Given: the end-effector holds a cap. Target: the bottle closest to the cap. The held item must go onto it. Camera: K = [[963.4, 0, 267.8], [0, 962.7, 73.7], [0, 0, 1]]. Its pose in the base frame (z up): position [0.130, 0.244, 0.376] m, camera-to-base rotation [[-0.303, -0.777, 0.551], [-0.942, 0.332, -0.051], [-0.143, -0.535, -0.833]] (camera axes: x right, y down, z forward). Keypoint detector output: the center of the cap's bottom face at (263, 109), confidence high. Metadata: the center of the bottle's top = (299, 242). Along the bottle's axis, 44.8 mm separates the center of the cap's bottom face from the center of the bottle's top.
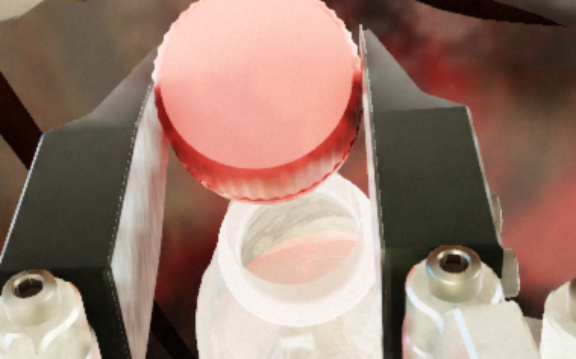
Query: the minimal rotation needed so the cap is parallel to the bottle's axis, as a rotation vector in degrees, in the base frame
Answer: [0, 15, 0]
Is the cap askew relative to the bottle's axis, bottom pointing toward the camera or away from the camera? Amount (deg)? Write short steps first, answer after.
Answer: If it were straight, the cap would be seen about 32° from end-on
It's seen about 17° from end-on
Its top leans 32 - 17 = 15° toward the camera, so its bottom points away from the camera
Answer: away, 15 deg
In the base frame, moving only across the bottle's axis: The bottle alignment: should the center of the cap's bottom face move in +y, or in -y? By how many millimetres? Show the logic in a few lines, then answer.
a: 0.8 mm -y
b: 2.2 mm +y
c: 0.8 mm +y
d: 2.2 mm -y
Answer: Move right ≈ -0.6 mm, along [-0.06, -1.00, 0.00]
Move away from the camera ≈ -3.8 mm, along [1.00, -0.06, 0.00]
y: -0.6 × -1.0 + -3.8 × -0.06 = 0.8 mm
Answer: c
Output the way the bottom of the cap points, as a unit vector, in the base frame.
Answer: [0.26, 0.00, -0.97]
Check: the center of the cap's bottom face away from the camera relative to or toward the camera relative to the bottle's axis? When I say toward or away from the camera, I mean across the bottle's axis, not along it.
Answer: away
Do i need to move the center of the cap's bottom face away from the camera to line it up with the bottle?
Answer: no
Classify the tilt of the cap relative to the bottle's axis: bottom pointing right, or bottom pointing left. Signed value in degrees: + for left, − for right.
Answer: 1
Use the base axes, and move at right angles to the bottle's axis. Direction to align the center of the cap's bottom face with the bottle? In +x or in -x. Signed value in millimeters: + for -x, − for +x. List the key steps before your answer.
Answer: Move right ≈ -0.6 mm, along [-0.06, -1.00, 0.00]
Move away from the camera ≈ -3.8 mm, along [1.00, -0.06, 0.00]
x: -0.6 × -0.06 + -3.8 × 1.0 = -3.8 mm
Answer: 3.8
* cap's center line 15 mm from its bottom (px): (257, 80)
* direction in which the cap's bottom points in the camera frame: [0.06, 0.32, 0.95]
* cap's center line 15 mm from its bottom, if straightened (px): (248, 57)
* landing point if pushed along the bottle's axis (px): (297, 224)
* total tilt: 15 deg
